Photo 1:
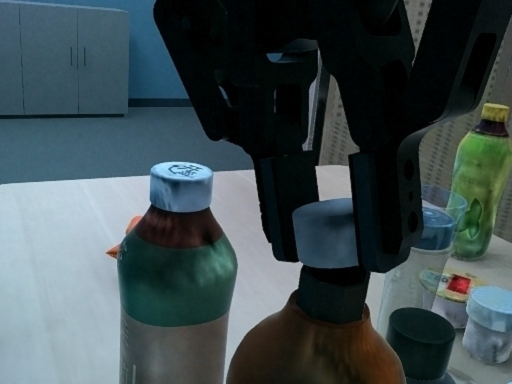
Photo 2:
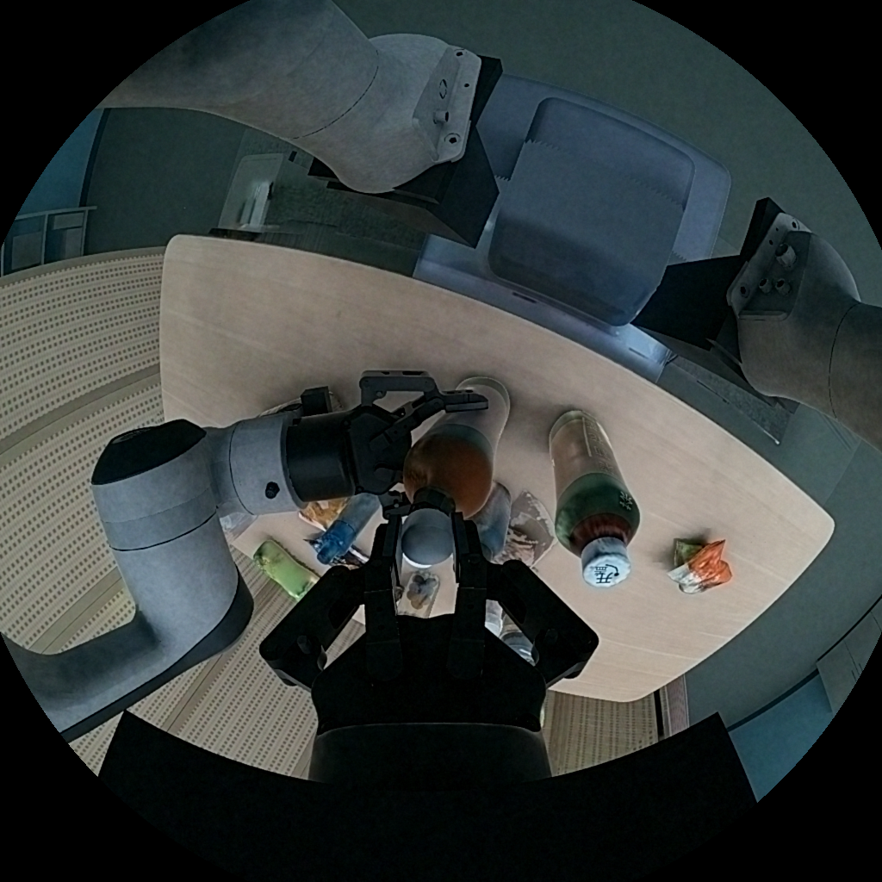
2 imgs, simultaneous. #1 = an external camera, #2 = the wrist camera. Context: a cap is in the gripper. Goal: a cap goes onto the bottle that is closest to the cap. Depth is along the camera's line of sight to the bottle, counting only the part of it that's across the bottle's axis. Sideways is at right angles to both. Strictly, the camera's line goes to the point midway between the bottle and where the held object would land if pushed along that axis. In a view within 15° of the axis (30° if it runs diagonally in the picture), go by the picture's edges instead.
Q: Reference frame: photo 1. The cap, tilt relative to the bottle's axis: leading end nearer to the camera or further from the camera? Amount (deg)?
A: 7° nearer

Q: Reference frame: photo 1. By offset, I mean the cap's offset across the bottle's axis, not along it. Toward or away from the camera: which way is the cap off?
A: Away from the camera

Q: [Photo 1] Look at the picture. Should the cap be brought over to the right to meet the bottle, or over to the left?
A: left

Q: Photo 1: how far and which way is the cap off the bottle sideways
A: 0.9 mm right

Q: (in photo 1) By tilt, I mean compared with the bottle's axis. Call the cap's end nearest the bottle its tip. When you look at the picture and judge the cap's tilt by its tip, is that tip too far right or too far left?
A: The tip is too far right.

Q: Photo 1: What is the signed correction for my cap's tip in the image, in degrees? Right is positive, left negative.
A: -16°
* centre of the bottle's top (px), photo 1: [336, 270]
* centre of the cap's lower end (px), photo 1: [341, 255]
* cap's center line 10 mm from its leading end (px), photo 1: [337, 226]
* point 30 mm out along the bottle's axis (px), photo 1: [349, 187]
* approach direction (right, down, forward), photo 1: [-0.09, 0.94, 0.33]
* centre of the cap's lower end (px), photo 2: [427, 528]
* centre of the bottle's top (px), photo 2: [426, 518]
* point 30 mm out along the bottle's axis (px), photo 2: [410, 551]
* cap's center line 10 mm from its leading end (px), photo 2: [427, 538]
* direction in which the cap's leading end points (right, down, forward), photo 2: [-0.04, -0.39, 0.92]
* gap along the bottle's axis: 4.1 mm
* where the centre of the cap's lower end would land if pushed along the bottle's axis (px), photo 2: [429, 523]
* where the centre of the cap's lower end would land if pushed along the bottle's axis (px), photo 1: [339, 265]
